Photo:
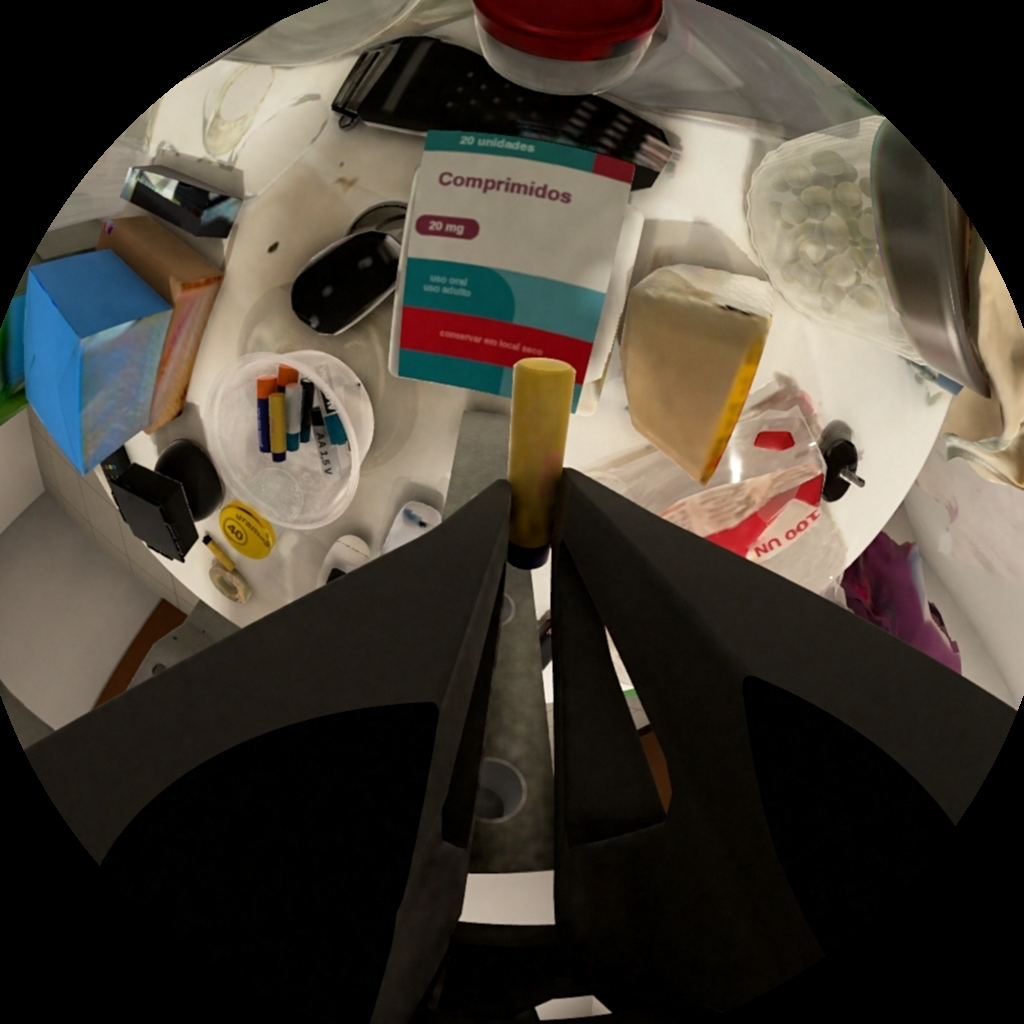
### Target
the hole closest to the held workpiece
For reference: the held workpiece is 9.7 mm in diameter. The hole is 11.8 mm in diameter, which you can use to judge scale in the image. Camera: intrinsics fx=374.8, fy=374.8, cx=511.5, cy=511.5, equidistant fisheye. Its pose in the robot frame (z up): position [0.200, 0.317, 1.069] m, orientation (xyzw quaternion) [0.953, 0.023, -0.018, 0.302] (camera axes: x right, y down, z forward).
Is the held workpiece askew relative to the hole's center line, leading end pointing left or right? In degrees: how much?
right, 5.4 degrees
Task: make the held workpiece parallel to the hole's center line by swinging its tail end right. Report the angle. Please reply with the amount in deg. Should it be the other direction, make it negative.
5.4
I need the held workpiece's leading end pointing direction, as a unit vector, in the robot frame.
[-0.02, -1.00, -0.03]
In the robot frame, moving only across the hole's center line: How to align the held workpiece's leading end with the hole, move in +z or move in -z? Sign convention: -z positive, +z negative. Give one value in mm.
0.9
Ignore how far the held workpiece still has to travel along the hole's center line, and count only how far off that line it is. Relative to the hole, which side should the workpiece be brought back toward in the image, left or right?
Left
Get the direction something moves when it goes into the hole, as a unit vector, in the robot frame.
[-0.12, -0.99, 0.00]
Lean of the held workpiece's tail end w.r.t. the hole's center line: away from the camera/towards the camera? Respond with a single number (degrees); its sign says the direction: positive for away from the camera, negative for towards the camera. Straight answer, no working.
-1.9
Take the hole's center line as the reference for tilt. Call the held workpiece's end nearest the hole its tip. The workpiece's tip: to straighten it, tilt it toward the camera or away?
Toward, by 1.9°.
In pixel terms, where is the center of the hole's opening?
(488, 606)
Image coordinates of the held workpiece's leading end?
(525, 560)
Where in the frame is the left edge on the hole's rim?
(465, 601)
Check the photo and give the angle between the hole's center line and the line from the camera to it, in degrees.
40.0 degrees
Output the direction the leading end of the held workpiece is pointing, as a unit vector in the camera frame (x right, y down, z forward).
[-0.05, 0.80, 0.60]
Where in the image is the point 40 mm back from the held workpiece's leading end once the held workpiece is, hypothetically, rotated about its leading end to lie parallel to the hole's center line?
(567, 377)
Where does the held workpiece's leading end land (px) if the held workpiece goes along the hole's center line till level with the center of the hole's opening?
(513, 612)
